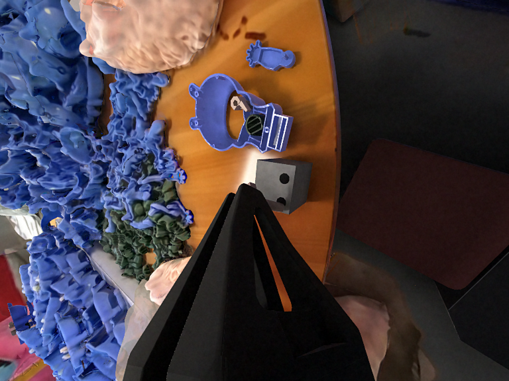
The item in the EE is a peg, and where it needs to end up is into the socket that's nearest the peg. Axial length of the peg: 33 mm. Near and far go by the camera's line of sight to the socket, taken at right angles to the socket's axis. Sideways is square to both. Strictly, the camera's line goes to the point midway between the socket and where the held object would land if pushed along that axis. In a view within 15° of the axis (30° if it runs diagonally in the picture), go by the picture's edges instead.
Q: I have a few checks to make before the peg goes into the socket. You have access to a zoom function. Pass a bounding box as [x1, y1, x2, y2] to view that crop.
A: [220, 150, 320, 250]
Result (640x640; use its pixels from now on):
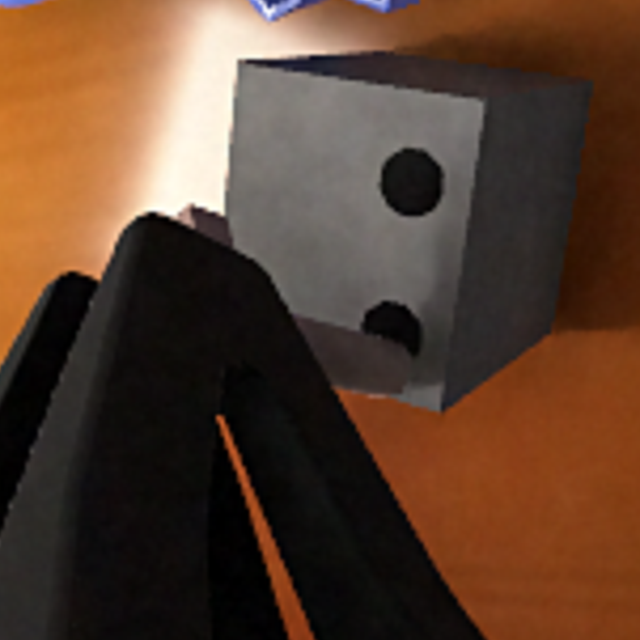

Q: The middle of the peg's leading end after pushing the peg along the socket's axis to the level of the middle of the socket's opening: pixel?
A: (400, 362)

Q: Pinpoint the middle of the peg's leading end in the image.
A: (388, 369)

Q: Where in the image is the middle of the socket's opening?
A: (391, 333)

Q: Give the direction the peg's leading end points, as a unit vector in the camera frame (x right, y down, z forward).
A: [0.70, 0.21, 0.68]

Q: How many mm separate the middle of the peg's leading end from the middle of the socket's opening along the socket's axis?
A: 3.1 mm

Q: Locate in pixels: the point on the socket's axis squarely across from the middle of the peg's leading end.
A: (379, 340)

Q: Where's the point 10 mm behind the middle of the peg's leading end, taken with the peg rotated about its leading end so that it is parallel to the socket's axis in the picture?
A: (346, 394)

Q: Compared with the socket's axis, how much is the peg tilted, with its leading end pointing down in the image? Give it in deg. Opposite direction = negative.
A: 26

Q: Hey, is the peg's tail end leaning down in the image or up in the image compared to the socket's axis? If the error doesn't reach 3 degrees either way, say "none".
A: up
